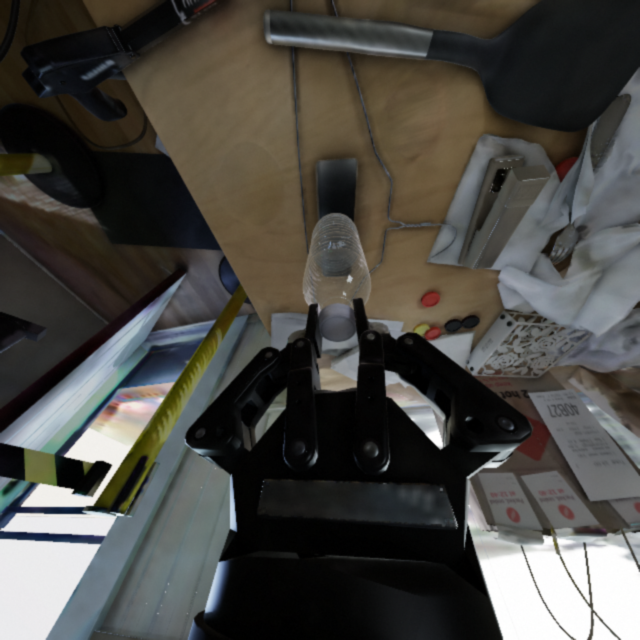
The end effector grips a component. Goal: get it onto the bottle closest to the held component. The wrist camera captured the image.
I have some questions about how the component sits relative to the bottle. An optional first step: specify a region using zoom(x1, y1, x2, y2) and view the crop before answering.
zoom(290, 250, 390, 350)
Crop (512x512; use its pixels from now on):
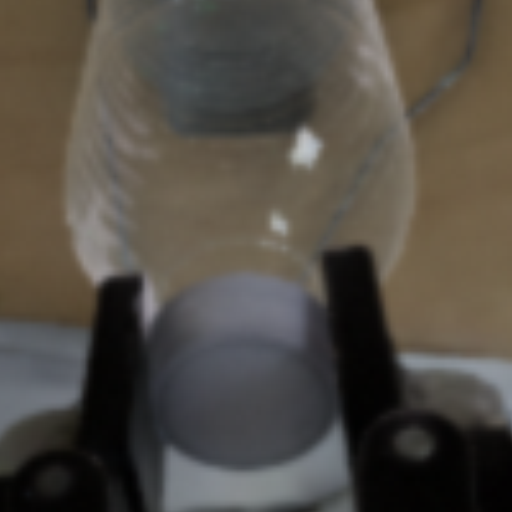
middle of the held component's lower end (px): (242, 351)
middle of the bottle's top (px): (240, 317)
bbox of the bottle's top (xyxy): [152, 242, 331, 385]
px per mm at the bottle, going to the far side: 5.2
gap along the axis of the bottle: 10.1 mm
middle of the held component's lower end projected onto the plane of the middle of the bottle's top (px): (240, 309)
